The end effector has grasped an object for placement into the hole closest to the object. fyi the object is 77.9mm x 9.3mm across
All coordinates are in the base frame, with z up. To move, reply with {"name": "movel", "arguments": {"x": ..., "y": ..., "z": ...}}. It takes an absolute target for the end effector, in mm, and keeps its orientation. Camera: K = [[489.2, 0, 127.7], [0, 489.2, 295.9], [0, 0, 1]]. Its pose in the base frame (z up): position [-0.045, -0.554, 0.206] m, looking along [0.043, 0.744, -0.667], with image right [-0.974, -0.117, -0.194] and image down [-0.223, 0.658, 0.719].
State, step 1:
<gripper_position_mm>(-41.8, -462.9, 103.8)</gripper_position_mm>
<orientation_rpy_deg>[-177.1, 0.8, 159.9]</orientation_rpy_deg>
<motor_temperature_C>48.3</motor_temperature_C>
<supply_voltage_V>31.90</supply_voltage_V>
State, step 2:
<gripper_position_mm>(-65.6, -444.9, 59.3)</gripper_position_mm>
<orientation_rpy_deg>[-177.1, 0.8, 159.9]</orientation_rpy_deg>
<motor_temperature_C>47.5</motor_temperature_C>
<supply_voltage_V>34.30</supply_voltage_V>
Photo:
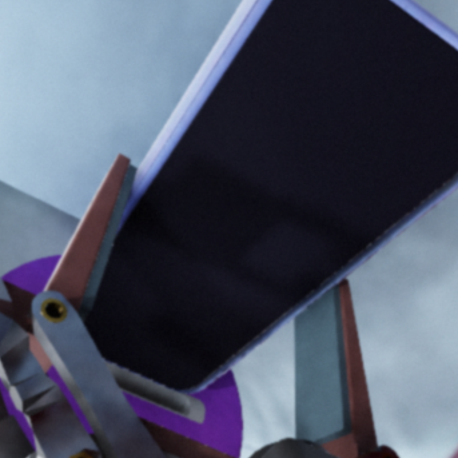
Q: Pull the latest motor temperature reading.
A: 47.5 C
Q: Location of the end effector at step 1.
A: (-41.8, -462.9, 103.8)
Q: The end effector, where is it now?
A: (-65.6, -444.9, 59.3)
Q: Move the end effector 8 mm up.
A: {"name": "movel", "arguments": {"x": -65.6, "y": -444.9, "z": 67.3}}
